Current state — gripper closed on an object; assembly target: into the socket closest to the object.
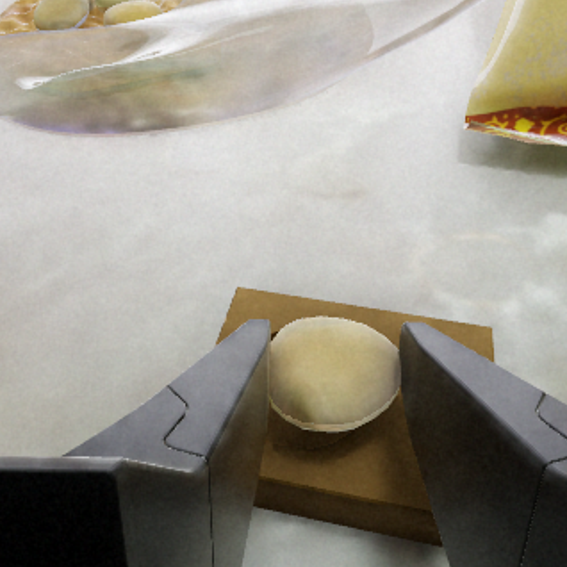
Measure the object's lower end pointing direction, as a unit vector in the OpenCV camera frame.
[-0.01, 0.80, 0.60]
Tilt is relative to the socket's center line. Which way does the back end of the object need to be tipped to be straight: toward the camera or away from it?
The back end needs to be tipped toward the camera.
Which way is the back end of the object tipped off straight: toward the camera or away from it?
The back end is tipped away from the camera.
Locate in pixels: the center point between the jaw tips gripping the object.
[323, 346]
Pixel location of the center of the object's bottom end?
[330, 384]
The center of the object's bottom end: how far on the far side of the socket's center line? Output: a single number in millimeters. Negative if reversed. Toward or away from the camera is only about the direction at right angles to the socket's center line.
-4.0
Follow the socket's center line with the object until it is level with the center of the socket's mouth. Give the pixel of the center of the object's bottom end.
[328, 402]
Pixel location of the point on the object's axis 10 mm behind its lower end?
[333, 348]
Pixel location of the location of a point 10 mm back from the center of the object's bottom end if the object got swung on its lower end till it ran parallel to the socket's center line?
[333, 354]
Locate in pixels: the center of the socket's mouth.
[307, 383]
